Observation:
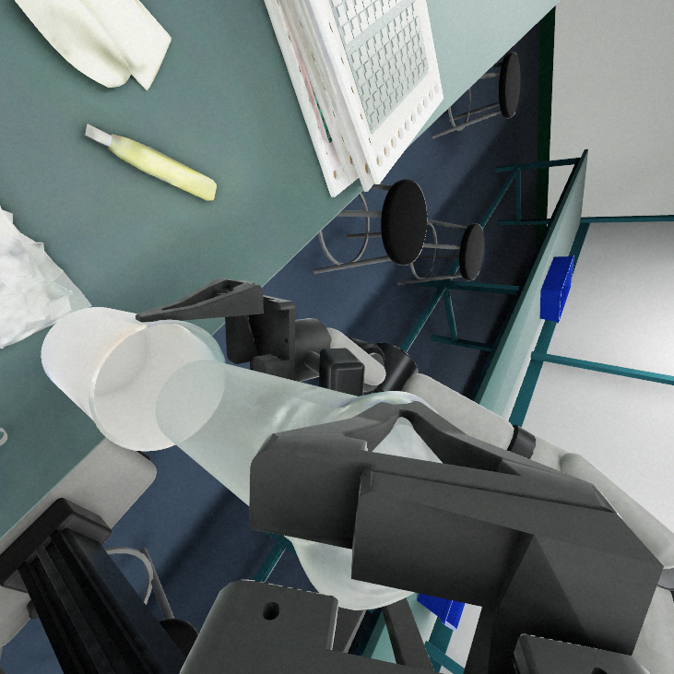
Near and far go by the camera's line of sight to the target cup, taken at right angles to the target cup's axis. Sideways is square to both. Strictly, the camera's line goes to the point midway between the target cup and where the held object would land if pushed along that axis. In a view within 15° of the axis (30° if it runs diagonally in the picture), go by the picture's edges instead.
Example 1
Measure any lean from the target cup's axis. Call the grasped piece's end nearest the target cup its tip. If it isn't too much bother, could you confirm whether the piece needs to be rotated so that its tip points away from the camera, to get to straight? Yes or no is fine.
Yes
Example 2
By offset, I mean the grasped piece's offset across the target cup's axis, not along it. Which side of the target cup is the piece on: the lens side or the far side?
the far side
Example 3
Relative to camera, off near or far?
Far
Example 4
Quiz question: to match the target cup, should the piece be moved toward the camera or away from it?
Toward it
